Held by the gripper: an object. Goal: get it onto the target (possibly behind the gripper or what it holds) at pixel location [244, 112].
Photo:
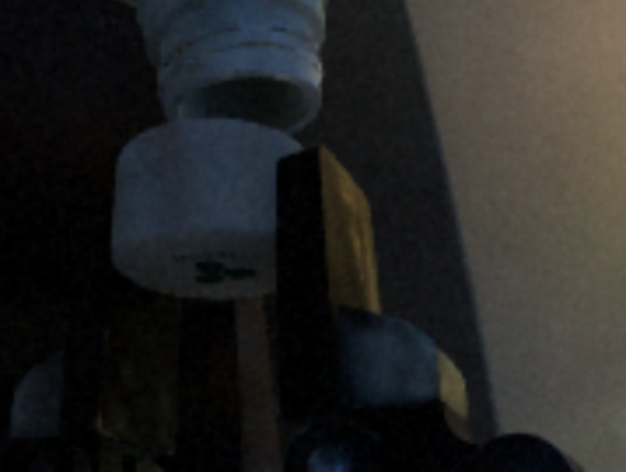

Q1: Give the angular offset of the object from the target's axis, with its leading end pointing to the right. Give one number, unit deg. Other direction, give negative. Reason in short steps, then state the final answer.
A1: Leading end at (214,164)
10 mm back along its center line: (213,223)
If it were straight, that would be at (219,224)
The difference has a component of 6.2 px to the left
At about 6.7 px/mm, that's 6.2 / 6.7 = 0.9 mm
Its back end leans asin(0.9 / 10) = 5° that way, so its leading end points to the right
=> 5

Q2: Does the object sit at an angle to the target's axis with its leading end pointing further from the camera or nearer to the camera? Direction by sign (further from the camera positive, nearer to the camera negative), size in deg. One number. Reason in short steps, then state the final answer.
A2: Leading end at (214,164)
10 mm back along its center line: (213,223)
If it were straight, that would be at (219,224)
The difference has a component of 1.5 px nearer to the camera
At about 2.39 px/mm, that's 1.5 / 2.39 = 0.6 mm
Its back end leans asin(0.6 / 10) = 3° that way, so its leading end points further from the camera
=> 3

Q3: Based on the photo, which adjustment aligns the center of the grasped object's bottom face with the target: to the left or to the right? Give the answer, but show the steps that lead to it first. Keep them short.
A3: Leading end at (214,164), target at (244,112)
Gap along the axis ≈ 7.5 mm
Pushed straight on, it lands at (210,122)
Its miss has a component of 34.3 px to the left
Scale that way ≈ 6.32 px/mm
Offset = 34.3 / 6.32 = 5.4 mm
=> Right

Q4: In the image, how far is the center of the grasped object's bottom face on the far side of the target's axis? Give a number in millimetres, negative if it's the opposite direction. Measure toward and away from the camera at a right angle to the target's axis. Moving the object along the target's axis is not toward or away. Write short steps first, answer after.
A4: Leading end at (214,164), target at (244,112)
Gap along the axis ≈ 7.5 mm
Pushed straight on, it lands at (210,122)
Its miss has a component of 6.3 px further from the camera
Scale that way ≈ 2.99 px/mm
Offset = 6.3 / 2.99 = 2.1 mm
=> 2.1
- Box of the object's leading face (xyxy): [118, 113, 311, 206]
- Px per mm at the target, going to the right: 6.4
